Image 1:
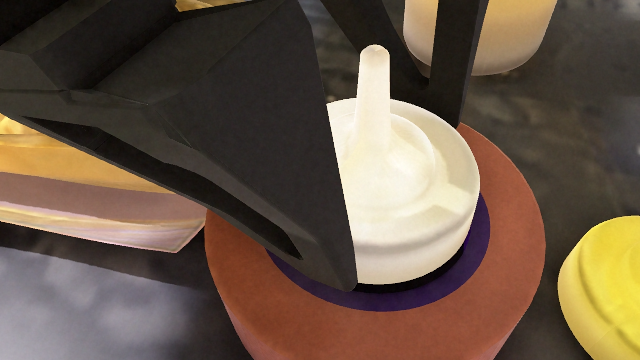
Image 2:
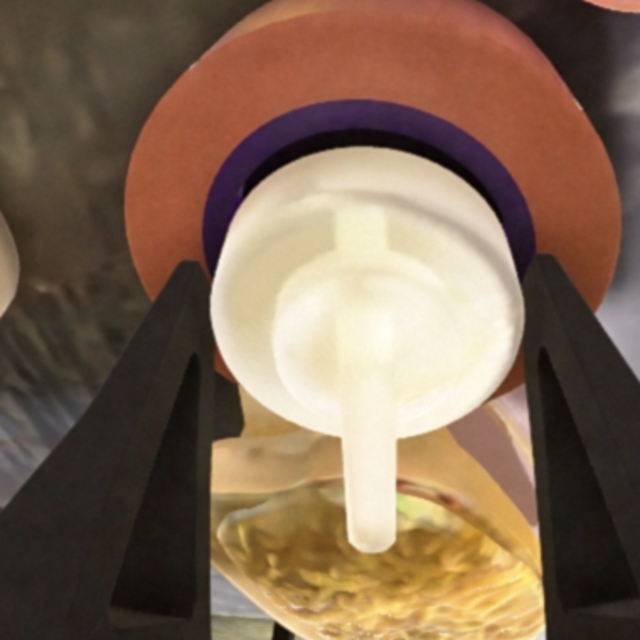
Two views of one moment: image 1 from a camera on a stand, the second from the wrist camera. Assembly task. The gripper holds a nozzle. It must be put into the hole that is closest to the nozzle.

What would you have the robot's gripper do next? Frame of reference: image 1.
Swing the nozzle's tail end 4.1° further from the camera, pivoting on its leading end. Then guide it straight in.
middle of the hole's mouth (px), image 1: (370, 208)
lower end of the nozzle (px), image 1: (370, 200)
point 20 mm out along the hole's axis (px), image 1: (373, 163)
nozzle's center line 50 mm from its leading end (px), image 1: (375, 67)
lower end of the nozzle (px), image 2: (367, 281)
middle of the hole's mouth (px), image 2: (367, 267)
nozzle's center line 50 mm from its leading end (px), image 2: (370, 517)
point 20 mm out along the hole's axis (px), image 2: (359, 339)
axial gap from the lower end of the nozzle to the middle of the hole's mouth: 4.2 mm
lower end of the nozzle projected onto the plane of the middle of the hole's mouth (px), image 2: (368, 267)
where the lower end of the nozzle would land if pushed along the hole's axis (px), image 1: (369, 208)

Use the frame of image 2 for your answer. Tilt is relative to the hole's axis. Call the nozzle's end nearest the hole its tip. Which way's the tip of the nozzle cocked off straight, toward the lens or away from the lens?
Away

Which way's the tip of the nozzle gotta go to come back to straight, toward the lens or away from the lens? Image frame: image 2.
Toward

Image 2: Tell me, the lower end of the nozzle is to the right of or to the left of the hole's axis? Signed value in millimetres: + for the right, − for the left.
0.2
